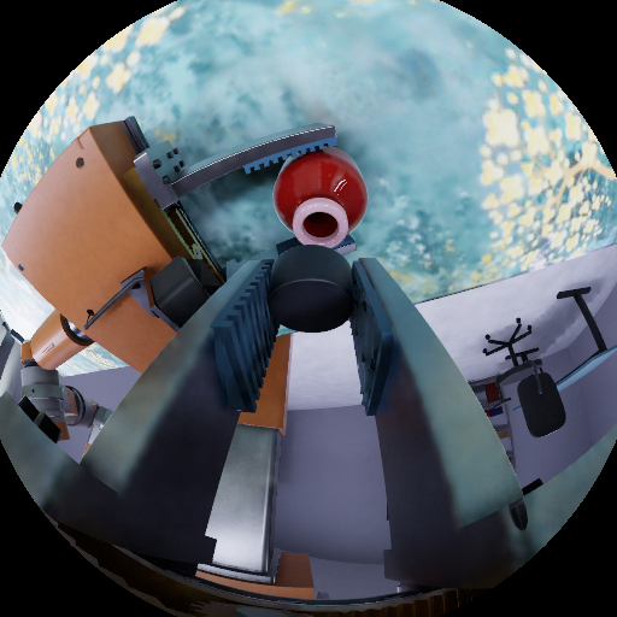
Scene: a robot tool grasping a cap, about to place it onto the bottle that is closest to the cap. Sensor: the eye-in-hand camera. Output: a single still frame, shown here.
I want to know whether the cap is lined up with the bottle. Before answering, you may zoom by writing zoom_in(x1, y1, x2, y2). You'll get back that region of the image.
zoom_in(210, 150, 390, 330)
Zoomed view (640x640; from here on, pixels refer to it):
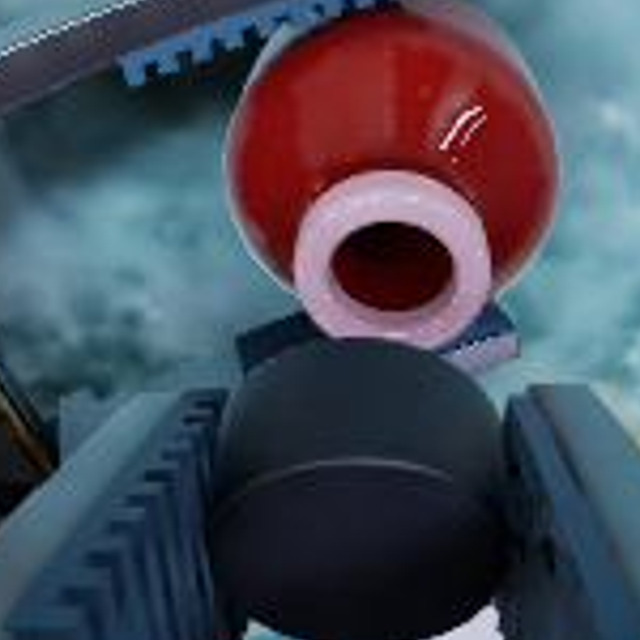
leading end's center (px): (361, 450)
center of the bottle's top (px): (391, 281)
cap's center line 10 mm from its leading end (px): (357, 534)
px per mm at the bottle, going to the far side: 7.5
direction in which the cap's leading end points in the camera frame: [0.04, -0.78, 0.62]
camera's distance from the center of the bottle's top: 9.1 cm
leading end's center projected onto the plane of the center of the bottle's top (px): (368, 302)
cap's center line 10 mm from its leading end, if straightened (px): (357, 535)

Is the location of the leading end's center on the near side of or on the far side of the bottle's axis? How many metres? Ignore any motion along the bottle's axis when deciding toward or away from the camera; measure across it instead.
far side, 0.0029 m

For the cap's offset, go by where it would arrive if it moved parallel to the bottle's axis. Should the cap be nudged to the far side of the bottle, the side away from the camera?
No

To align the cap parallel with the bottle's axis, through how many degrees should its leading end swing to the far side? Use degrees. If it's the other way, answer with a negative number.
-1
